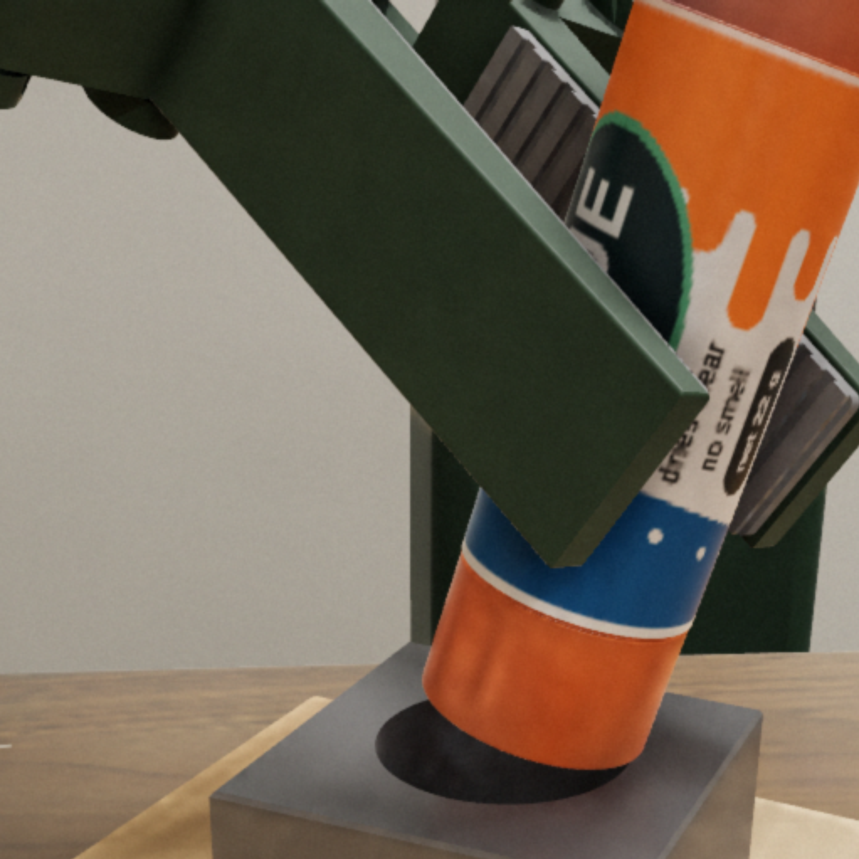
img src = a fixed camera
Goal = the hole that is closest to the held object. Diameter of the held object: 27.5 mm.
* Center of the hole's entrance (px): (505, 742)
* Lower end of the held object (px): (534, 710)
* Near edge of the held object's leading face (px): (533, 763)
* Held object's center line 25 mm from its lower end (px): (601, 517)
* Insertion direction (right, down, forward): [-0.08, 0.91, 0.40]
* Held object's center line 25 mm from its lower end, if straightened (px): (540, 507)
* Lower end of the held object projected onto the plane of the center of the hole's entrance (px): (532, 752)

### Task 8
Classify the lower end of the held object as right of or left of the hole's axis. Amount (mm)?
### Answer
3 mm right

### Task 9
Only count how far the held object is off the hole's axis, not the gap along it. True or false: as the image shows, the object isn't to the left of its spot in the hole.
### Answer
True

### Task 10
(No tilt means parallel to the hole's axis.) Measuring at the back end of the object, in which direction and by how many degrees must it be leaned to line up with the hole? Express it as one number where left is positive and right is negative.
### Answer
+16°

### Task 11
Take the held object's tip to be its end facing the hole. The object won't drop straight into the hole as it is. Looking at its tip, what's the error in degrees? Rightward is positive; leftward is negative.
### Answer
-16°

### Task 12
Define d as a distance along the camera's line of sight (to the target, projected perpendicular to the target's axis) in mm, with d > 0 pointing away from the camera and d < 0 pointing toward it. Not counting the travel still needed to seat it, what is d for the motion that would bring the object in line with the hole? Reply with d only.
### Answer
2

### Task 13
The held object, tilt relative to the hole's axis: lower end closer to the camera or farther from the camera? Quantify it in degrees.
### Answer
0 deg
